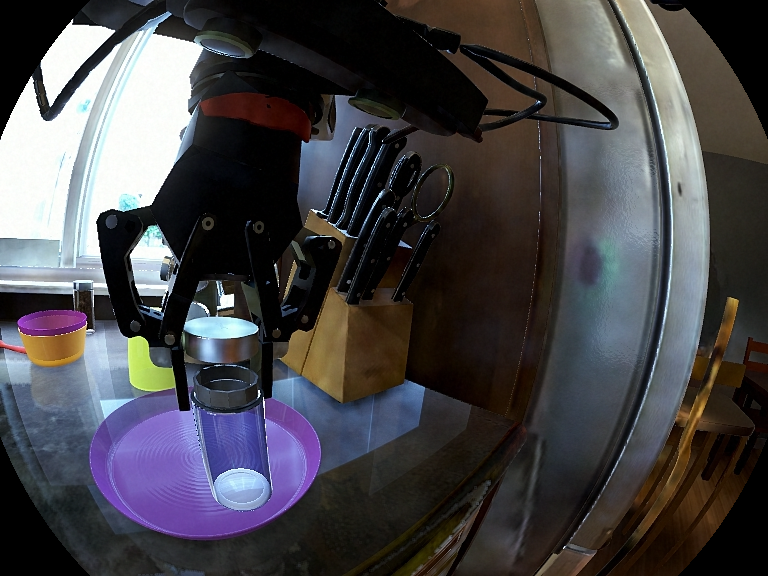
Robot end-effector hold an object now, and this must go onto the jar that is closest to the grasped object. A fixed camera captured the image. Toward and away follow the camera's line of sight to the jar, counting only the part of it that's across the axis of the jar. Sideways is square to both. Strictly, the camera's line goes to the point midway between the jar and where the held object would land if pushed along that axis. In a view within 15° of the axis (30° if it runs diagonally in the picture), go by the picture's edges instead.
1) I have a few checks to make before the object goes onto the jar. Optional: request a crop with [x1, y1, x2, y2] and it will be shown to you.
[150, 300, 260, 410]
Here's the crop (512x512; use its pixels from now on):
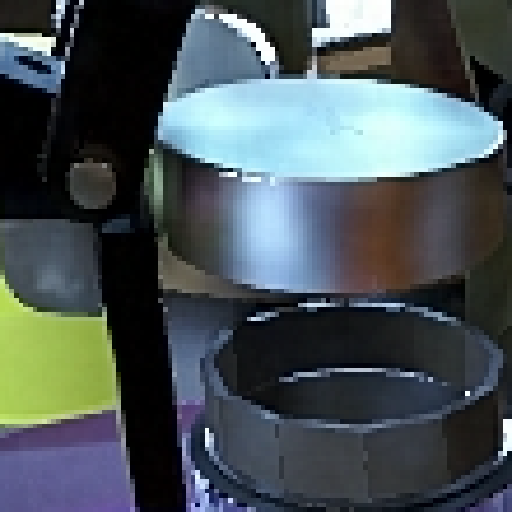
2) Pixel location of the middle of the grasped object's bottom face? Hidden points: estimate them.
(330, 223)
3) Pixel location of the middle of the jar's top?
(352, 358)
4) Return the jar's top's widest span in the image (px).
300 px
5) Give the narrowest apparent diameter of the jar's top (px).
129 px
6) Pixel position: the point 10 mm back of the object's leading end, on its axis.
(328, 142)
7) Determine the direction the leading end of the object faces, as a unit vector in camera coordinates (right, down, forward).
[-0.12, 0.99, 0.10]
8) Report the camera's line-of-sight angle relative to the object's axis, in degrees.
70 degrees
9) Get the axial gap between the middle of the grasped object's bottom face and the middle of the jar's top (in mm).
15.0 mm
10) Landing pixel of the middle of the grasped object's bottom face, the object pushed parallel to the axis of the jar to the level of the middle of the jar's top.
(335, 339)
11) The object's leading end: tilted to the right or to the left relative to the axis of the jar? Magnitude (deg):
0 degrees
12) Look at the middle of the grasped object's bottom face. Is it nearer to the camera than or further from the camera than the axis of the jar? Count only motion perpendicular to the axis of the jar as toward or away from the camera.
Further
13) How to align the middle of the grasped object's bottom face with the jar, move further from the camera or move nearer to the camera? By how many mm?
Nearer, 5.8 mm
